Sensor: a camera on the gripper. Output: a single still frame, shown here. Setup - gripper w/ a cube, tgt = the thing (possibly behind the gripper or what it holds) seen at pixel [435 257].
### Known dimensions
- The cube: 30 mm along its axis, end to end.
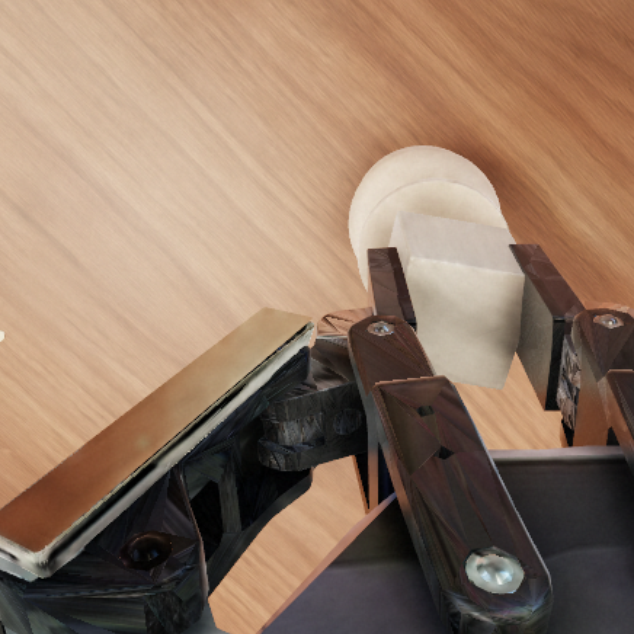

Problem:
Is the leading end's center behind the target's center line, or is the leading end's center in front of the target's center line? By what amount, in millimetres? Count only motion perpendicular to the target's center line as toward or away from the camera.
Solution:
2.0 mm behind

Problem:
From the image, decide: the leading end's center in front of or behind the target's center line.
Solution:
Behind

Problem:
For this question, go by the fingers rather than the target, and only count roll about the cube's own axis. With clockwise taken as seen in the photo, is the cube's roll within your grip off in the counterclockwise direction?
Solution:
No

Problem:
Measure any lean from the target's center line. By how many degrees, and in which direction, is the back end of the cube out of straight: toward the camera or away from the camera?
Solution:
8°, away from the camera

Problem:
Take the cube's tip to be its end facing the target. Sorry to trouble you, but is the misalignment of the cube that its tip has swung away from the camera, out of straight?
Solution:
No
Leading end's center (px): [438, 269]
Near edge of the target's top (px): [411, 184]
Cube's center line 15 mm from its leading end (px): [447, 295]
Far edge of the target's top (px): [457, 327]
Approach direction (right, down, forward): [0.06, -0.25, 0.97]
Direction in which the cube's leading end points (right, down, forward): [0.01, -0.37, 0.93]
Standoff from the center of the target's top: 5.2 mm
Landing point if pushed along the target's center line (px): [436, 264]
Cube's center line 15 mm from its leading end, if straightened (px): [444, 287]
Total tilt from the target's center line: 8°
